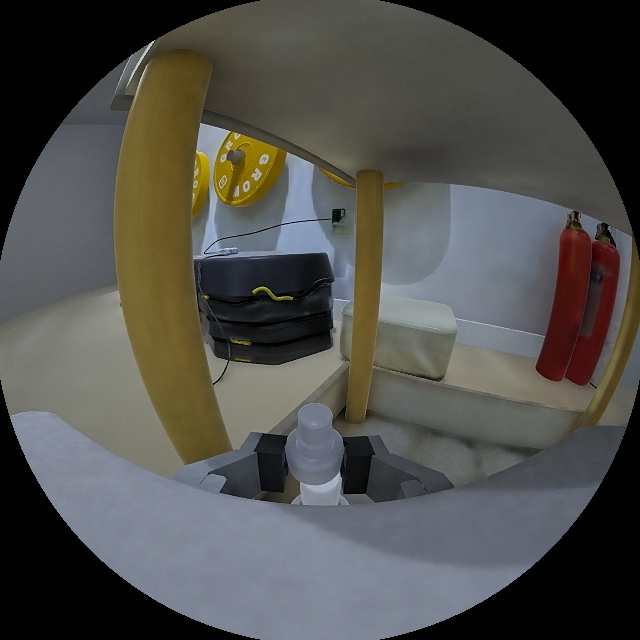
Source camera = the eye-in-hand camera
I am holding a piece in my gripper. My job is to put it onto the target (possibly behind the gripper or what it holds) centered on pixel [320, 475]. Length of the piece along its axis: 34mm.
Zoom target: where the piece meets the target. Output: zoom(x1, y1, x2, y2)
zoom(230, 380, 400, 550)
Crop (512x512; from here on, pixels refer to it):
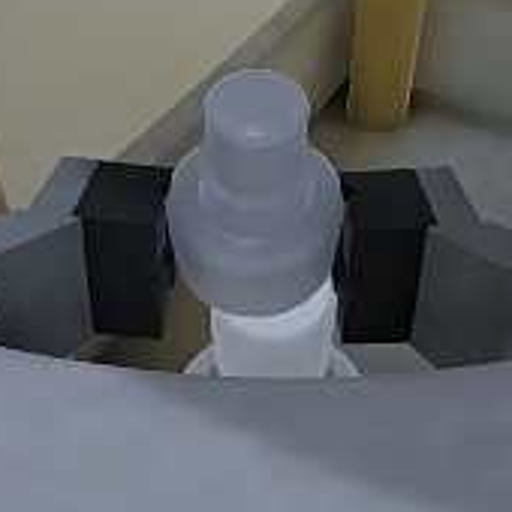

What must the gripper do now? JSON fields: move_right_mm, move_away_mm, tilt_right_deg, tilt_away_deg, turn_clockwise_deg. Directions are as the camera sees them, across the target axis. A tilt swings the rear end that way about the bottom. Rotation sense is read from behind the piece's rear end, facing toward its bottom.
{"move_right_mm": 2.6, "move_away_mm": -4.8, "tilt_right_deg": -1, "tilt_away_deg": 8, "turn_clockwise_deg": 0}
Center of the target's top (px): (273, 288)
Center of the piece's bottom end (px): (254, 247)
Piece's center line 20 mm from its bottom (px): (255, 174)
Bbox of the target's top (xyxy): [213, 243, 333, 338]
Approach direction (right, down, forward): [-0.01, 0.94, 0.33]
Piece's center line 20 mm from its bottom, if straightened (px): (253, 155)
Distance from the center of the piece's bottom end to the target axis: 5.4 mm
